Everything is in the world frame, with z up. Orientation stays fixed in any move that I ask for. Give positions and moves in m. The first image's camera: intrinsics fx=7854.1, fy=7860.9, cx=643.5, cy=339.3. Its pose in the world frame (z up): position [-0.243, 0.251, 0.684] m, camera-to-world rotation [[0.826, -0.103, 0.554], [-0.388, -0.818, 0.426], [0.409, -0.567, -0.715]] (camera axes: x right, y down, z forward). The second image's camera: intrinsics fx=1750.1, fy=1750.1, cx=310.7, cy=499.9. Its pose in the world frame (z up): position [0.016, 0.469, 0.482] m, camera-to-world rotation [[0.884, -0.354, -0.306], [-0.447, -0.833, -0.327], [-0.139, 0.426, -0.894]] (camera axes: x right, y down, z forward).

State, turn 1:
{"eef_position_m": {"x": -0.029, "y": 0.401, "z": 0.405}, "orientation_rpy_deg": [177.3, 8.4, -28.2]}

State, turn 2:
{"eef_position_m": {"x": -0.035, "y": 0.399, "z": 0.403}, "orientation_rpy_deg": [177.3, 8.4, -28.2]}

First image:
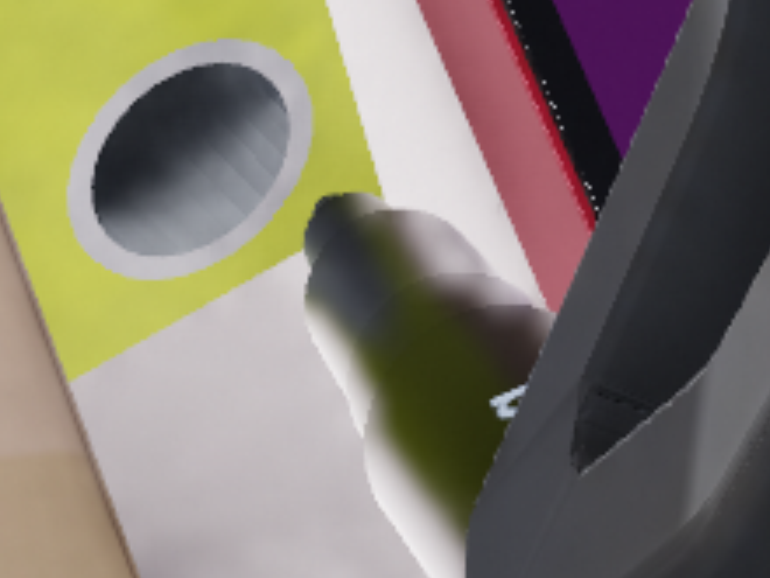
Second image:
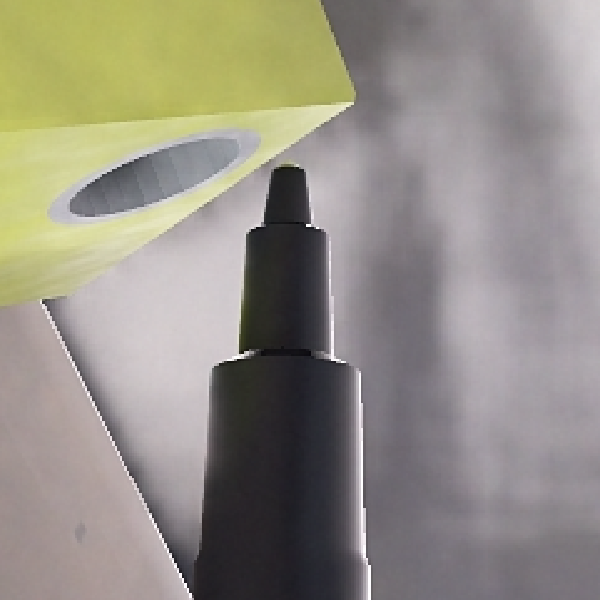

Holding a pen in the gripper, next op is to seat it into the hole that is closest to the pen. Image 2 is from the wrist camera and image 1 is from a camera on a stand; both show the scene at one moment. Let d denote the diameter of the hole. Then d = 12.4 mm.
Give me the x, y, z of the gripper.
{"x": -0.035, "y": 0.399, "z": 0.403}
